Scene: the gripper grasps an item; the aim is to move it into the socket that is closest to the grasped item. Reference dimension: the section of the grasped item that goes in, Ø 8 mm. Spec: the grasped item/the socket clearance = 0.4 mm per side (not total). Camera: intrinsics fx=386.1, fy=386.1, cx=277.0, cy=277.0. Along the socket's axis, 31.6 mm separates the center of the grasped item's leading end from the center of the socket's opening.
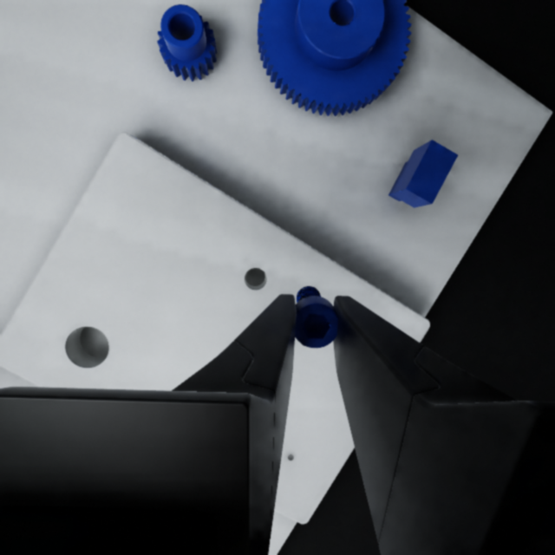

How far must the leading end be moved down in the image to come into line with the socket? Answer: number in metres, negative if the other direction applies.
-0.0036
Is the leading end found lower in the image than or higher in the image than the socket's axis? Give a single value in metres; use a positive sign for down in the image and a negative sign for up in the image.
0.0036
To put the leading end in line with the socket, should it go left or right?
left
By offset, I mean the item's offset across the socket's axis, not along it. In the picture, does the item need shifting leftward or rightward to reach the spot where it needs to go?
It needs shifting leftward.
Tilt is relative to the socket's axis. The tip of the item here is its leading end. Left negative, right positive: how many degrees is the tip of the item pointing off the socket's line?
5°
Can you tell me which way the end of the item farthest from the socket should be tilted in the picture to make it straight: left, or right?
Right
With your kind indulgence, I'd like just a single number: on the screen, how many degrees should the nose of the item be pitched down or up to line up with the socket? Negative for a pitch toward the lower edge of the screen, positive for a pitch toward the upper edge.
-8°
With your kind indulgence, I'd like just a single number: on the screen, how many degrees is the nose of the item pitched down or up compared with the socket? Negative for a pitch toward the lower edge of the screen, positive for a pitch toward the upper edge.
+8°
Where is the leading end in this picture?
[308, 297]
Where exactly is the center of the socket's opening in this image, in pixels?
[255, 278]
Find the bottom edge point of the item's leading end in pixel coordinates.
[308, 309]
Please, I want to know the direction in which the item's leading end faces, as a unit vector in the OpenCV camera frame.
[0.01, -0.22, 0.98]
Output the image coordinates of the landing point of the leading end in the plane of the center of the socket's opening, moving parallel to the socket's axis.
[296, 287]
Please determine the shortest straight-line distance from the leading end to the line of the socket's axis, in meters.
0.0170
